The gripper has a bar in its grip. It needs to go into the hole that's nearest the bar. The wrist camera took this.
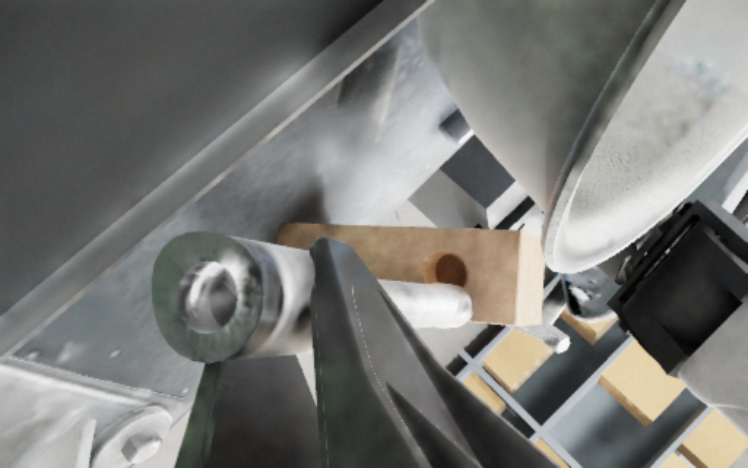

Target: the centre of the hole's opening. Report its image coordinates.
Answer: (443, 273)

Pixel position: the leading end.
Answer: (451, 304)

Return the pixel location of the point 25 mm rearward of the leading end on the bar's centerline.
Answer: (428, 303)

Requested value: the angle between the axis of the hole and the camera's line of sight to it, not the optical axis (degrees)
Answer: 21°

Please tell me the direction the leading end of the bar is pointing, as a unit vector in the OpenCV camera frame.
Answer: [0.36, 0.10, 0.93]

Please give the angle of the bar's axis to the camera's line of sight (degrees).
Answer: 15°

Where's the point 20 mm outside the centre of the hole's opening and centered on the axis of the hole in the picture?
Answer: (419, 269)

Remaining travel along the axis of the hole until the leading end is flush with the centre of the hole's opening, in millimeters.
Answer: 2.9 mm

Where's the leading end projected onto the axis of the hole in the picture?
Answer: (440, 272)

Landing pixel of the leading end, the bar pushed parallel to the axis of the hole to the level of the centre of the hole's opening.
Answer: (455, 304)

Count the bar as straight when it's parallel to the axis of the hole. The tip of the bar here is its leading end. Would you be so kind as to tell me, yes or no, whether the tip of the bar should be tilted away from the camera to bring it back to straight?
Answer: No

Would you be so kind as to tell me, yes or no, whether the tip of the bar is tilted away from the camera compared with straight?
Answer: Yes

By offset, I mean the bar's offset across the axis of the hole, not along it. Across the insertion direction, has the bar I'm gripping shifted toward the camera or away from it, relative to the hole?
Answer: It has shifted toward the camera.
